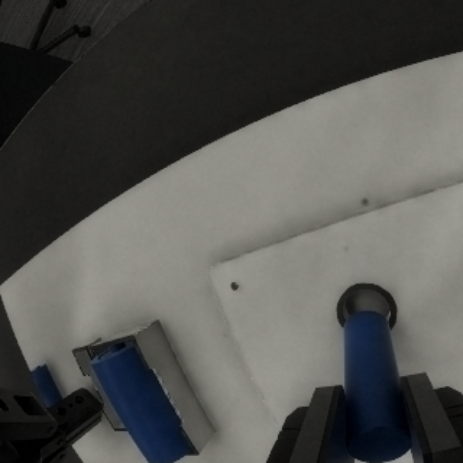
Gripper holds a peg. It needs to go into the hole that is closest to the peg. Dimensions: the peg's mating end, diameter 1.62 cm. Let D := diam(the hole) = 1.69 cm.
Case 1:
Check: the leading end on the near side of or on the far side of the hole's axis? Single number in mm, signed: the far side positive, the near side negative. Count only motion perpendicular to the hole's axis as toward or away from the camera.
4.4
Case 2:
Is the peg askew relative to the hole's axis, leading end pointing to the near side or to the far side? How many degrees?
near side, 12°
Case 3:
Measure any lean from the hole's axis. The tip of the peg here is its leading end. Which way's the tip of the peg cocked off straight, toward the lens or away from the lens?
Toward
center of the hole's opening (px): (366, 312)
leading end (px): (366, 328)
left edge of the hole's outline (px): (342, 306)
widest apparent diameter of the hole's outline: 48 px
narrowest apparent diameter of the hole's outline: 44 px
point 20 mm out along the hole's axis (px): (360, 335)
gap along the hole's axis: 4.3 mm
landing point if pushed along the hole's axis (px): (367, 324)
